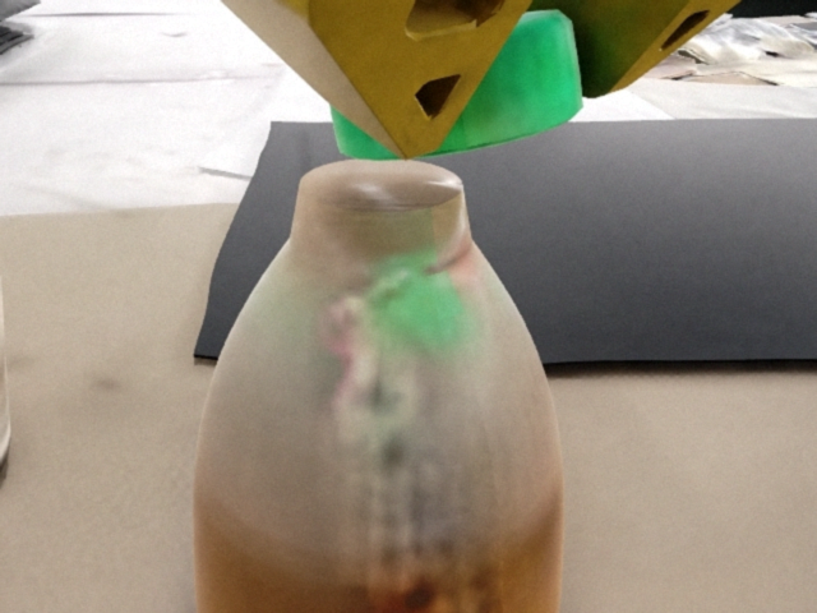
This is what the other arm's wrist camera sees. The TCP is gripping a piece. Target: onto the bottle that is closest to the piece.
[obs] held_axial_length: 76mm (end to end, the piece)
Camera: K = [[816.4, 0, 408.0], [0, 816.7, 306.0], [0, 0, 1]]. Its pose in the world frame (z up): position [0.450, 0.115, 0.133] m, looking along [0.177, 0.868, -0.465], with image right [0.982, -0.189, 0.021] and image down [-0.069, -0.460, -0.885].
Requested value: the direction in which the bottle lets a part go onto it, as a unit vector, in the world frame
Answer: [0.00, 0.00, -1.00]
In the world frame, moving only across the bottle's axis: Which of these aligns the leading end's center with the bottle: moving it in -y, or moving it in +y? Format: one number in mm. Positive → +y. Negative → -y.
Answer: 12.1
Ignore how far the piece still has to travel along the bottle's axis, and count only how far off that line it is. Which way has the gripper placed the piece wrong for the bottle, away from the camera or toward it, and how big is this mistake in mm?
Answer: Toward the camera, 10.2 mm.
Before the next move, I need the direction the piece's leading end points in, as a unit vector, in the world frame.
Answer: [0.18, -0.15, -0.97]
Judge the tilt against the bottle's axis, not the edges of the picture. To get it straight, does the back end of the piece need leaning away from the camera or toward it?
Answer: Toward the camera
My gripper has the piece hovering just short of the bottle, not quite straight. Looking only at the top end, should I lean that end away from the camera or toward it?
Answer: Toward the camera.
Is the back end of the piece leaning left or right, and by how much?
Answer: Left, 12°
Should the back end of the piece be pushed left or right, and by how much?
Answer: Right, 12°
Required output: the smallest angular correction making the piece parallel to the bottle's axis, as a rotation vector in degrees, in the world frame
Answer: [9, 10, 0]
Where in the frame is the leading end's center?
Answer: x=459, y=130
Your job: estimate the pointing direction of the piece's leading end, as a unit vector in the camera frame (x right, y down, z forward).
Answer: [0.18, 0.92, 0.36]
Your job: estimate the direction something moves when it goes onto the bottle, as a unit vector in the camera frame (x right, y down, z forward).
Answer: [-0.02, 0.89, 0.46]
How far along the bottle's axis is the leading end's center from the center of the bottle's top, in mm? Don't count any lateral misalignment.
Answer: 10.9 mm
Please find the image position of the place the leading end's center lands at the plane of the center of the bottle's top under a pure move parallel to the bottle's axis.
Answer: x=455, y=209
